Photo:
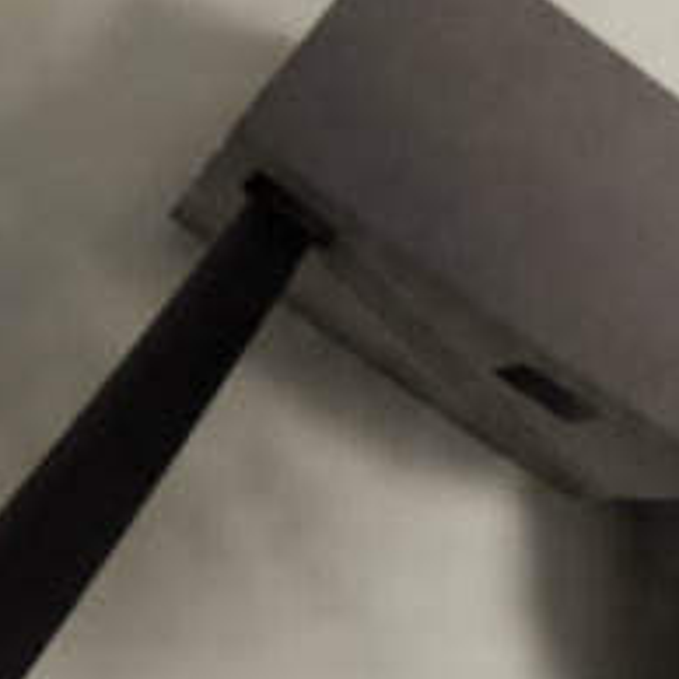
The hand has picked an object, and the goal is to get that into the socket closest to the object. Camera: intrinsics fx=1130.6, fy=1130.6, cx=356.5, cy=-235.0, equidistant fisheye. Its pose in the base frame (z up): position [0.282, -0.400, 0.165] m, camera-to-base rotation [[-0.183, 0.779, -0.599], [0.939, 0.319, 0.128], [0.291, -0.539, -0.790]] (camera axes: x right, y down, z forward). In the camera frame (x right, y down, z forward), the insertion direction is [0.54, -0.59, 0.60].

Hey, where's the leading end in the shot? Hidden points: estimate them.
x=274, y=228
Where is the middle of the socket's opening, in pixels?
x=291, y=212
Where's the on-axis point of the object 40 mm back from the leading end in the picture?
x=77, y=500
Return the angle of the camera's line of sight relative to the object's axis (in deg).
53°
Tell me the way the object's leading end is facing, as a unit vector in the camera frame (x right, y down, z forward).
[0.39, -0.35, 0.85]
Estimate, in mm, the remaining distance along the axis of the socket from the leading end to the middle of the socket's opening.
3.3 mm
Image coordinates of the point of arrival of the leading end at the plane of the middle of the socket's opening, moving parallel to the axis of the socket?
x=291, y=206
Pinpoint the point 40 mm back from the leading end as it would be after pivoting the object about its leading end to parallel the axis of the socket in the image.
x=50, y=508
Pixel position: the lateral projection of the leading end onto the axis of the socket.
x=275, y=234
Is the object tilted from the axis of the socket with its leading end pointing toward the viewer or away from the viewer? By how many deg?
Away, 21°
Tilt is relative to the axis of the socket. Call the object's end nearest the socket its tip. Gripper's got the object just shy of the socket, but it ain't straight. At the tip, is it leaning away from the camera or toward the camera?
Away
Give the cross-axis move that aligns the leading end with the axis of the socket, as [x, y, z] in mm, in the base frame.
[0.2, 0.5, -1.9]
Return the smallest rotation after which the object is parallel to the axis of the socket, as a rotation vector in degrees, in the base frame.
[9, 20, 0]
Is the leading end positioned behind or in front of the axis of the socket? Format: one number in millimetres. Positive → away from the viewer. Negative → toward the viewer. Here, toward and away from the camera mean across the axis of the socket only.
-1.9
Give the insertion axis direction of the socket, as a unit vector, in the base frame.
[-0.92, 0.40, 0.00]
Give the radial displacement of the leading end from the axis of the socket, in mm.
1.9 mm
